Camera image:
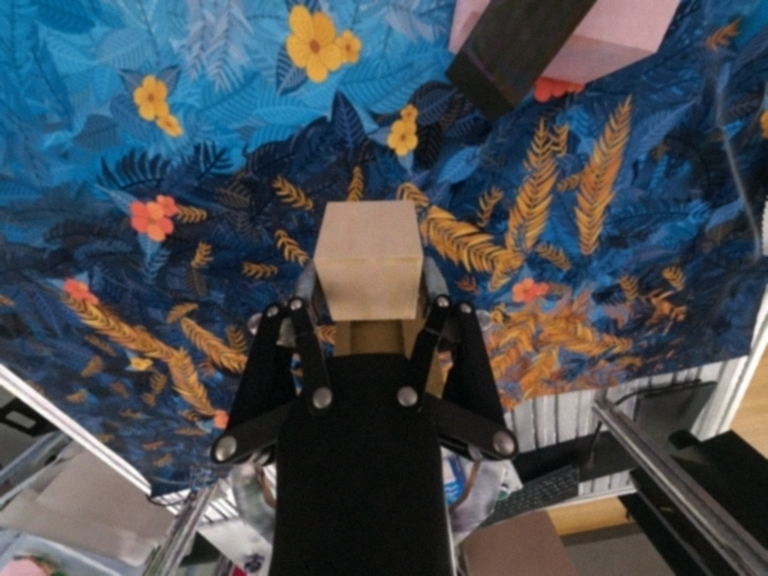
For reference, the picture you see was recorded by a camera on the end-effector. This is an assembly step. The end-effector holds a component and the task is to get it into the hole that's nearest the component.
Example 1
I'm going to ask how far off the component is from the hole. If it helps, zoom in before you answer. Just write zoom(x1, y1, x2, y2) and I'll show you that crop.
zoom(230, 180, 470, 420)
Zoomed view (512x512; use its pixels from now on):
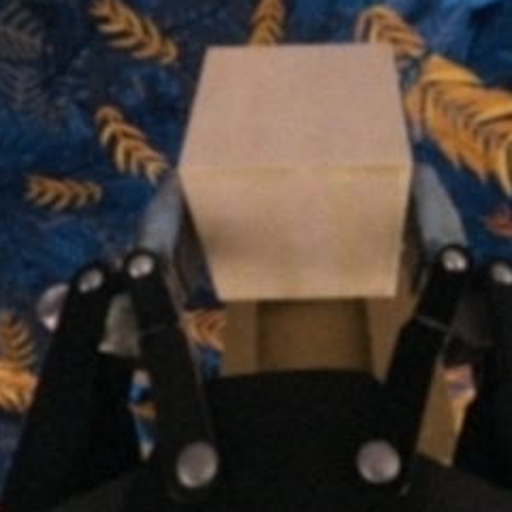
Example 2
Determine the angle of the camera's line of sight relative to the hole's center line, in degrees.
29
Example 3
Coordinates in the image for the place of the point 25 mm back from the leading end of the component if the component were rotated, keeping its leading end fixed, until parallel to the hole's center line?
[304, 185]
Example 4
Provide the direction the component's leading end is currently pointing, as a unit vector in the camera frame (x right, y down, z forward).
[0.02, 0.65, 0.76]
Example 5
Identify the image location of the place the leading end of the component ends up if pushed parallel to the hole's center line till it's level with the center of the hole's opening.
[315, 352]
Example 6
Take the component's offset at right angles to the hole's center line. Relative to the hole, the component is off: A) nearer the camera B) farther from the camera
A
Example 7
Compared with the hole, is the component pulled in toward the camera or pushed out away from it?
Pulled in
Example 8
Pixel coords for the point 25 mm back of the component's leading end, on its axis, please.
[303, 185]
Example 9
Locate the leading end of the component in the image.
[307, 233]
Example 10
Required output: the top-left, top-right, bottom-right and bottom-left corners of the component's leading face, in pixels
[235, 181], [380, 177], [394, 296], [218, 300]
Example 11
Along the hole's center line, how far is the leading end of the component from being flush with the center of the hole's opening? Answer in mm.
94.3 mm
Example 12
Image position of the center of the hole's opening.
[313, 342]
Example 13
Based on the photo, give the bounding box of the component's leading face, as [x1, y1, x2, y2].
[218, 177, 394, 300]
